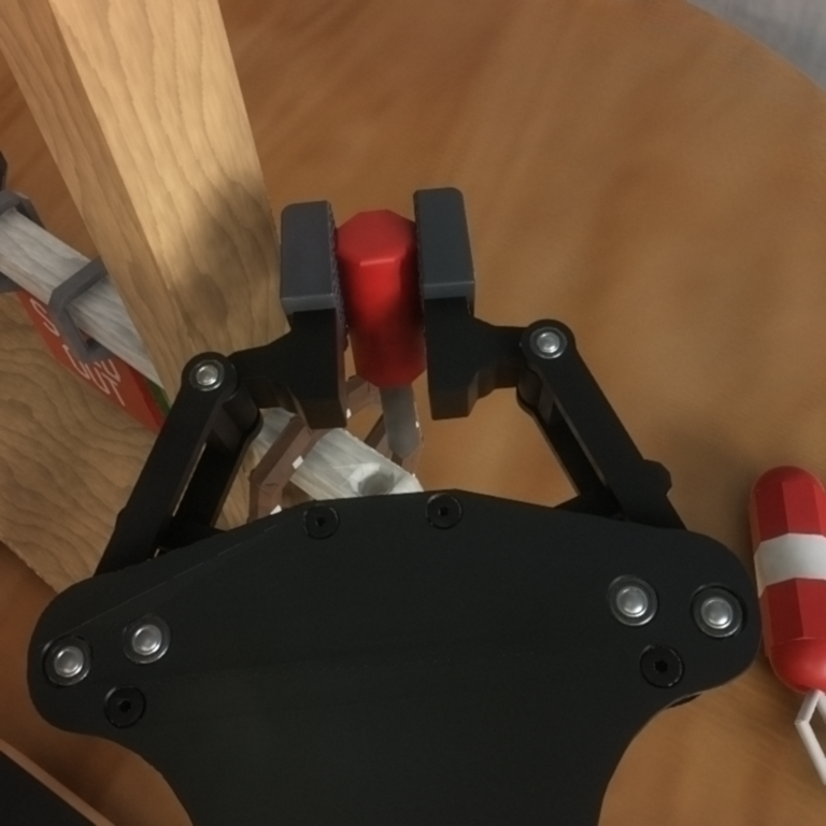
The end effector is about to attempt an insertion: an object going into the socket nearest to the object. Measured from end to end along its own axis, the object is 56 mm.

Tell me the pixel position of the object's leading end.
(404, 454)
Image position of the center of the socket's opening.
(372, 481)
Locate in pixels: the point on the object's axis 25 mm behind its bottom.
(393, 369)
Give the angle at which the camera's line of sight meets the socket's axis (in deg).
32.3
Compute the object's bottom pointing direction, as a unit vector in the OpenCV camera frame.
[0.08, 0.64, 0.76]
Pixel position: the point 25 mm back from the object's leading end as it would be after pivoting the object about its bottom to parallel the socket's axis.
(393, 377)
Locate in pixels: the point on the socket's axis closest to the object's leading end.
(364, 442)
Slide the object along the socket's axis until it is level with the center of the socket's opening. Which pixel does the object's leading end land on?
(410, 492)
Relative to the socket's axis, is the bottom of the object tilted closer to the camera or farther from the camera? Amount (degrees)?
4.2° closer
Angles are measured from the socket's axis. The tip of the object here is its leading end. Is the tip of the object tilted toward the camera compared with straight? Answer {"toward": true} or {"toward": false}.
{"toward": true}
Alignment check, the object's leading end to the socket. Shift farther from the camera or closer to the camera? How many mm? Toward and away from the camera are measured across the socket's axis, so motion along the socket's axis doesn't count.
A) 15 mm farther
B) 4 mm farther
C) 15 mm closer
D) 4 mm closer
B
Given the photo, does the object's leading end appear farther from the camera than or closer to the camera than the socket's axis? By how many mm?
4 mm closer
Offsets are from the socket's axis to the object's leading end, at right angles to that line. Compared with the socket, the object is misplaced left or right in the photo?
Right
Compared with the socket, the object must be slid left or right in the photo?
Left
